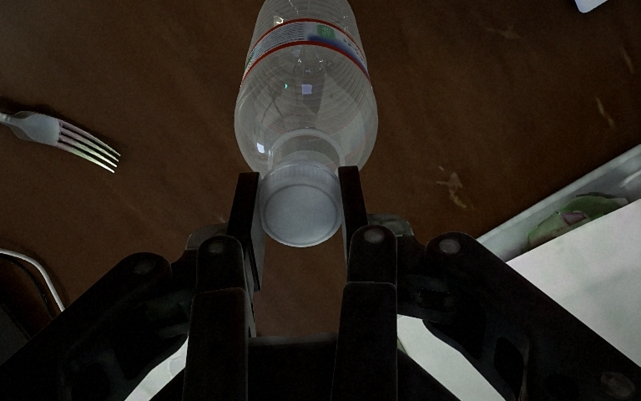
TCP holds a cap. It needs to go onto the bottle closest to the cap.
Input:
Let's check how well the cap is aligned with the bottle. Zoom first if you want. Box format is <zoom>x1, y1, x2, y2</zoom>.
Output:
<zoom>220, 120, 390, 290</zoom>
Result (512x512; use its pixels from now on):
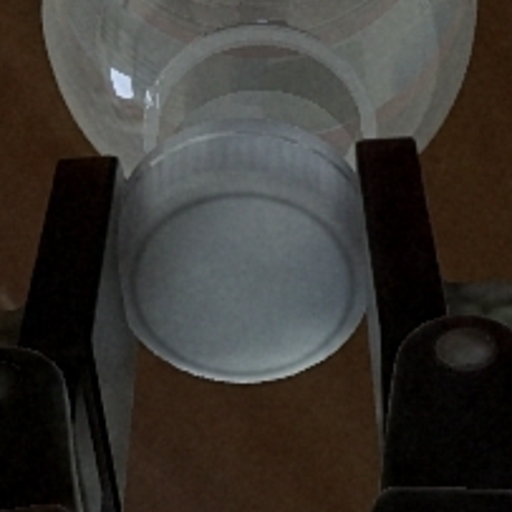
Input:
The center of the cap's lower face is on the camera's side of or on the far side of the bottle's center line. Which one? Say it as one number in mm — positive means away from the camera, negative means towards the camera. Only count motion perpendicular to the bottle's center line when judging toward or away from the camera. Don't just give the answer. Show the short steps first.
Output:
Leading end at (244, 227), bottle at (260, 179)
Gap along the axis ≈ 13.6 mm
Pushed straight on, it lands at (245, 164)
Its miss has a component of 14.5 px towards the camera
Scale that way ≈ 7.1 px/mm
Offset = 14.5 / 7.1 = 2.0 mm
Final answer: -2.0
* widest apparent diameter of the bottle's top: 205 px
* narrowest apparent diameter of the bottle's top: 173 px
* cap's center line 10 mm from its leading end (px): (243, 278)
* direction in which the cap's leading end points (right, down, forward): [-0.02, -0.56, 0.83]
